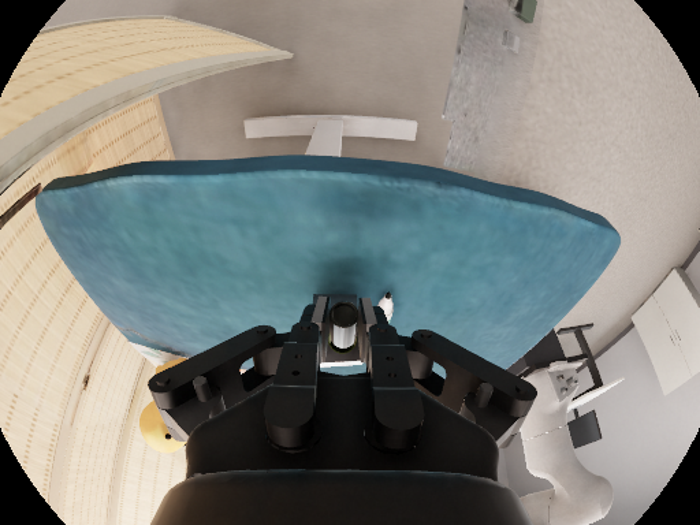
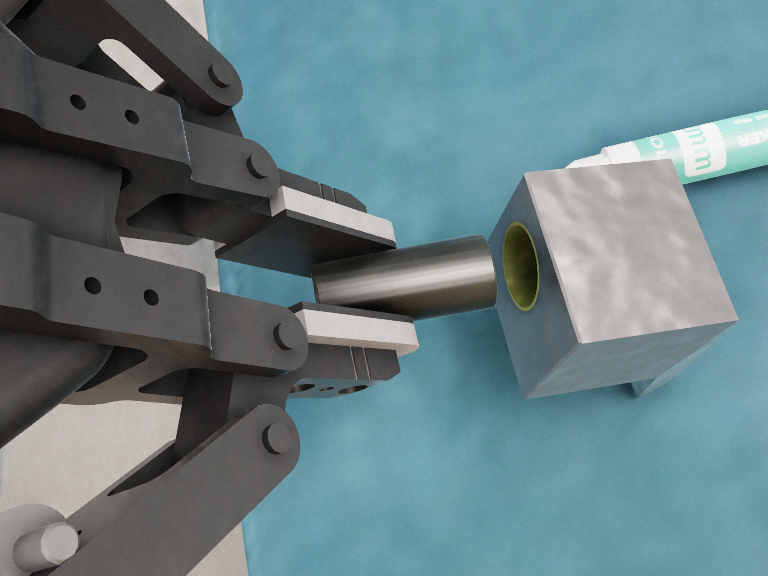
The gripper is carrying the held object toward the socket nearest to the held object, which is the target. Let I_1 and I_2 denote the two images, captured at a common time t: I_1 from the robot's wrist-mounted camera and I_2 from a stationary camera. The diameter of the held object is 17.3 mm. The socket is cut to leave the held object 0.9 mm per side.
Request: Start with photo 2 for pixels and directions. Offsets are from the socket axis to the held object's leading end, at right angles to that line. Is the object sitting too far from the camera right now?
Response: Yes
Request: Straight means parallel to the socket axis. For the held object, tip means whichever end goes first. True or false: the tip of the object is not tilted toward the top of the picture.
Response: False
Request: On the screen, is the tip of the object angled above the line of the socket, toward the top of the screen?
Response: Yes
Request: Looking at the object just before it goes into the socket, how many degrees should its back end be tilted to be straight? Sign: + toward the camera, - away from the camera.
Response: +7°
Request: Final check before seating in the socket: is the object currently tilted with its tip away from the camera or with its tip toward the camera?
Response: It is tilted with its tip 7° toward the camera.
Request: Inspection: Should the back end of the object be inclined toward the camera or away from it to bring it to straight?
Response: The back end should be inclined 7° toward the camera.
